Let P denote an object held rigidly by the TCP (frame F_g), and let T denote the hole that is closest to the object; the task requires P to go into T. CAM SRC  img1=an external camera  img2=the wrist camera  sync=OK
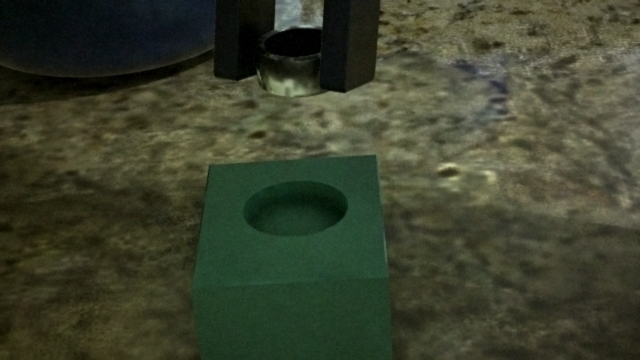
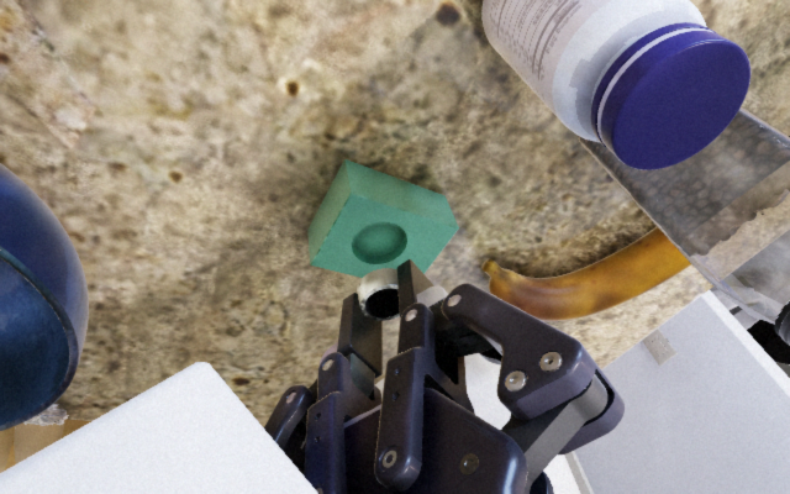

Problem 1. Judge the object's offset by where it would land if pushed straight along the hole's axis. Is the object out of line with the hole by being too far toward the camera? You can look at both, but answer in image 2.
Yes
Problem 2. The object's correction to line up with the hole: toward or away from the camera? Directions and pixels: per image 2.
Away
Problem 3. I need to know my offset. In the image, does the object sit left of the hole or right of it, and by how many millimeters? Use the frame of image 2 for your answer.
Left of it, 3 mm
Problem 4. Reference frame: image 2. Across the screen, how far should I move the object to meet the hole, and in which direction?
3 mm to the right
